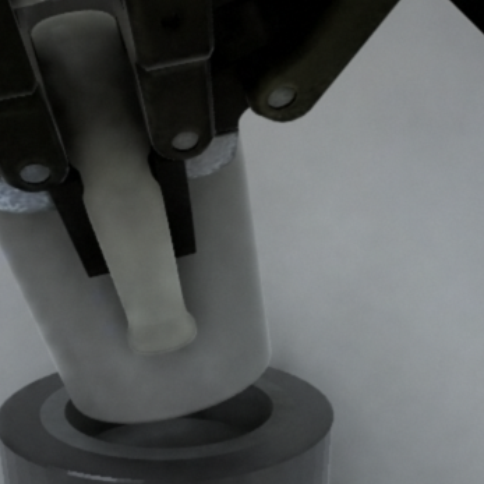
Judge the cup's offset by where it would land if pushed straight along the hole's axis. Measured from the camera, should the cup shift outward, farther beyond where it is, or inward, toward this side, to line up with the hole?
Outward
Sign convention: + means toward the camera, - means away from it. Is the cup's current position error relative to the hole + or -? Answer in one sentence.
The error is +.
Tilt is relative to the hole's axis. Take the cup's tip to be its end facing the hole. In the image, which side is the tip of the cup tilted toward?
Right
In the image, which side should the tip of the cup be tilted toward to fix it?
Left
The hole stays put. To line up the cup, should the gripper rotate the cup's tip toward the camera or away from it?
Rotate the tip 5° toward the camera.
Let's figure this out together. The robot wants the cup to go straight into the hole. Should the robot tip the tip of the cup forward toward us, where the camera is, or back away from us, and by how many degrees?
Forward toward us, 5 degrees.
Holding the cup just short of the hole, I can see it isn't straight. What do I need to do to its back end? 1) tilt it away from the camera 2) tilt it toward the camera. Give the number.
1
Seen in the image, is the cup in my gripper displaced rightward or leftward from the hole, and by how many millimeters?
Rightward, 1.0 mm
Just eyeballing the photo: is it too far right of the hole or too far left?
It's too far right.
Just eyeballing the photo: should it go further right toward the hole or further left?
It should go further left.
